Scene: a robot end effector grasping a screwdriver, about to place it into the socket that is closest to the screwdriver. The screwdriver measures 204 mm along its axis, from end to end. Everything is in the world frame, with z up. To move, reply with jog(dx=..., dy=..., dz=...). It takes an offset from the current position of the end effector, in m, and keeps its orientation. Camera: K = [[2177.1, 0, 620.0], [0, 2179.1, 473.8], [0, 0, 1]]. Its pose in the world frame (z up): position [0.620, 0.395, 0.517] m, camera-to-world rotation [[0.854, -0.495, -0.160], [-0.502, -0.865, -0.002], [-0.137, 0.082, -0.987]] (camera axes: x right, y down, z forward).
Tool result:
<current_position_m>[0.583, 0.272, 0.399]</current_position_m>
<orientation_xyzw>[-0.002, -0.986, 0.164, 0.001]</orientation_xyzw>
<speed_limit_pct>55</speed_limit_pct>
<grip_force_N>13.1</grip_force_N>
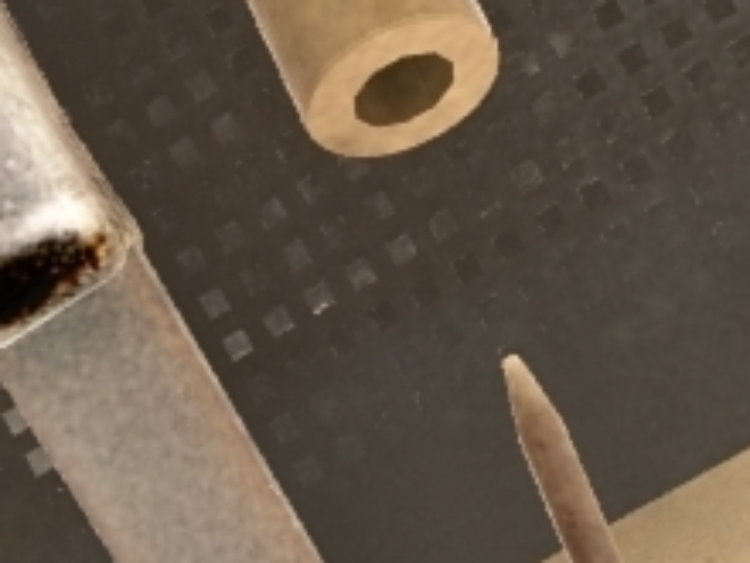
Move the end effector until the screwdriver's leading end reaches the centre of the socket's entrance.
jog(dx=0.003, dy=0.026, dz=-0.003)
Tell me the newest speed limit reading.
55%
